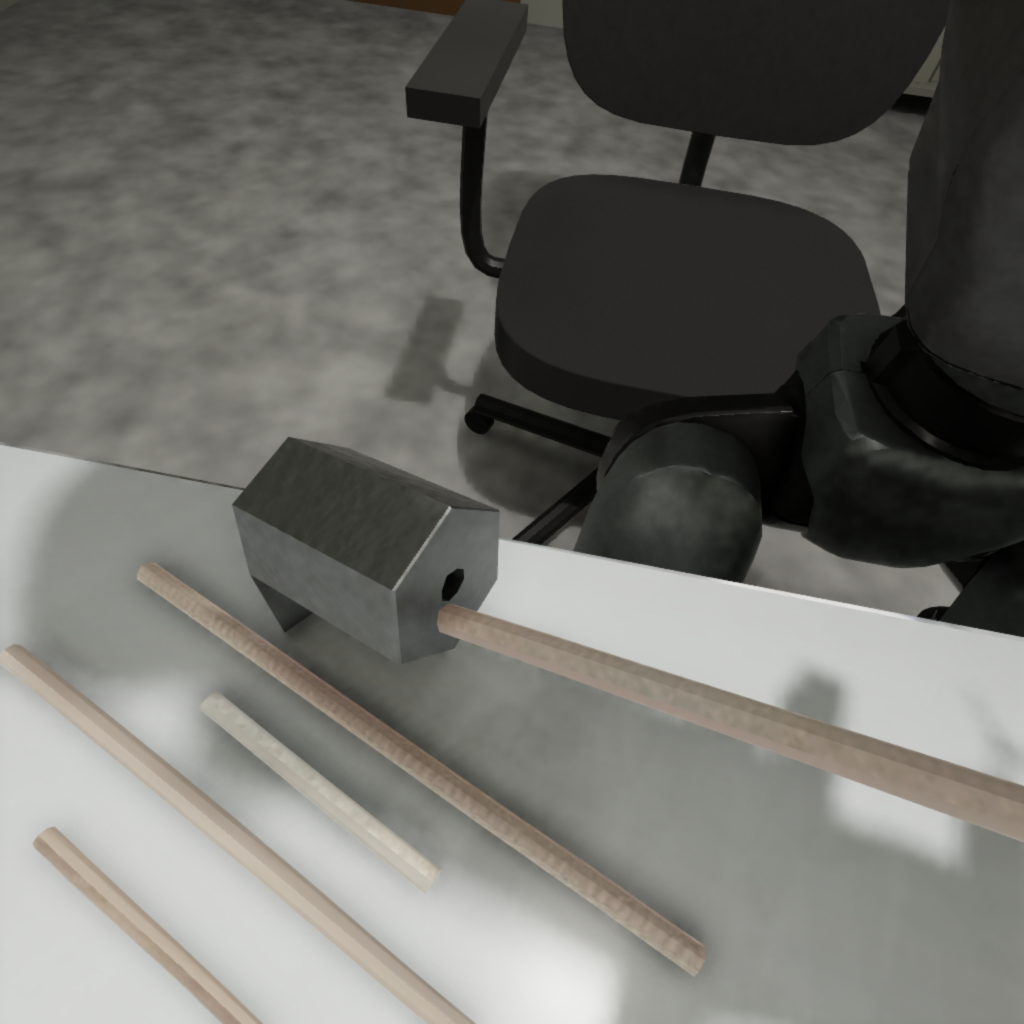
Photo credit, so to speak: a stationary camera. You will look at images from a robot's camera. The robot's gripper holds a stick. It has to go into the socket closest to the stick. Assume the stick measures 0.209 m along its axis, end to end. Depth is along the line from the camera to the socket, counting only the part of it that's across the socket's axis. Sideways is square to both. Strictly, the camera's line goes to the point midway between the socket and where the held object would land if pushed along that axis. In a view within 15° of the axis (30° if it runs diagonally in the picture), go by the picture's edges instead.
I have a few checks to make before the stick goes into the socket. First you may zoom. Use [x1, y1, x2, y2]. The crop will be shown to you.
[380, 540, 540, 700]
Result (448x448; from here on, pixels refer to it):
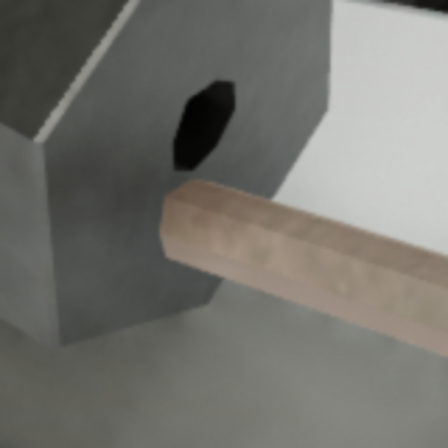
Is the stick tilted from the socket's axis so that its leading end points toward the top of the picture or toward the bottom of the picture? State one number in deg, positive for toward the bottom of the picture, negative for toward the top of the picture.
8
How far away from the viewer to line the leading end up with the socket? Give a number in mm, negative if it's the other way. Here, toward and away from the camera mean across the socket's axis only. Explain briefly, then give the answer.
Leading end at (186, 218), socket at (204, 124)
Gap along the axis ≈ 3.4 mm
Pushed straight in, it lands at (153, 201)
Its miss has a component of 9.0 px toward the viewer
Scale that way ≈ 5.82 px/mm
Offset = 9.0 / 5.82 = 1.5 mm
Final answer: 1.5
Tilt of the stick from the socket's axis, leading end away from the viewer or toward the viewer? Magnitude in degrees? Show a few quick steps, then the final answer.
If it were straight, the stick would be seen about 62° from end-on
It's seen about 51° from end-on
Its rear end leans 62 - 51 = 11° toward the viewer, so its leading end points away from the viewer
Final answer: away, 11 degrees
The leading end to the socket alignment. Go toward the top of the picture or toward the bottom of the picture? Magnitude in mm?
up, 7.6 mm
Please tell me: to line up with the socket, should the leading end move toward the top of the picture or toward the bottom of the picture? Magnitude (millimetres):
up, 7.6 mm
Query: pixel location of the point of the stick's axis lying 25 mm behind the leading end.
(435, 302)
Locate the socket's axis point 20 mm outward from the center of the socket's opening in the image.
(401, 222)
